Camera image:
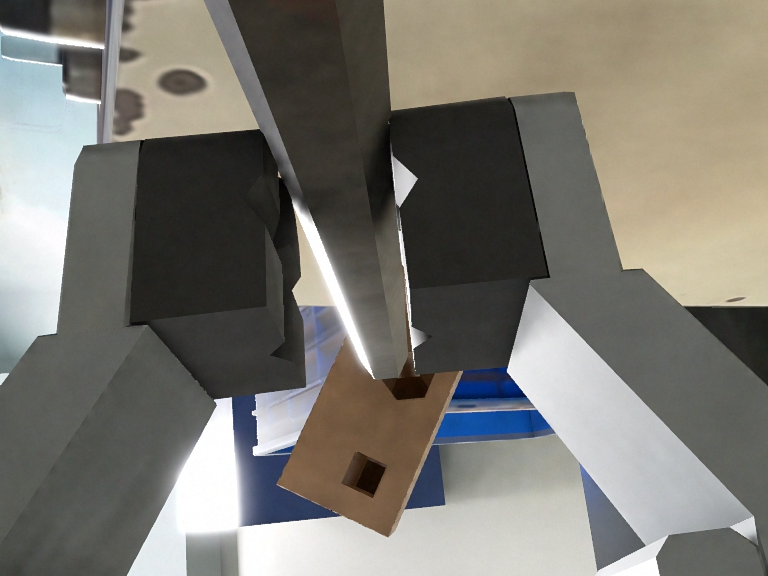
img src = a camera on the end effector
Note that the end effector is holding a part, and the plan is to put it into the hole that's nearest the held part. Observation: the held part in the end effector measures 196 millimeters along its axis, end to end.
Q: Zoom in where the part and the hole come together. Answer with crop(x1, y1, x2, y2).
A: crop(330, 290, 480, 440)
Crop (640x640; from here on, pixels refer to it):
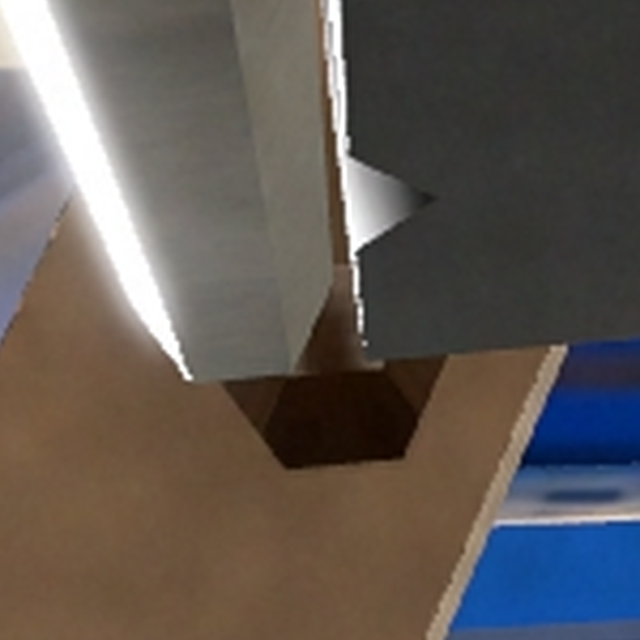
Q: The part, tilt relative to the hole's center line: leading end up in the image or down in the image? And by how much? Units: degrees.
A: 1° up
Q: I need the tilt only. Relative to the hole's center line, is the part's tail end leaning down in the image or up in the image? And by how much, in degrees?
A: 1° down
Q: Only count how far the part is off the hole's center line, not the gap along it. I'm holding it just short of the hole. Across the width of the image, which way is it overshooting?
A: To the left.
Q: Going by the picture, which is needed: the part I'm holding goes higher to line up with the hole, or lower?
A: lower
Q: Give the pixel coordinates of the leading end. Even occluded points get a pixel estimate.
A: (233, 291)
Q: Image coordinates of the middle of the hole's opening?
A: (331, 365)
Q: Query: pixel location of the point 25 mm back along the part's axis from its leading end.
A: (209, 194)
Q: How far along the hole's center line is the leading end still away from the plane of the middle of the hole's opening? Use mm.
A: Can't tell exactly from nearly end-on: roughly 3 to 22 mm. A side view would settle it.
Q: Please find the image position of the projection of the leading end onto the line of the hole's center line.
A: (325, 321)
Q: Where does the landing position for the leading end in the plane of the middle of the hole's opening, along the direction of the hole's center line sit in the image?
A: (246, 337)
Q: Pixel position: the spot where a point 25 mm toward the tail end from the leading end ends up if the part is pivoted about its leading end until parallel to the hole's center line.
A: (202, 186)
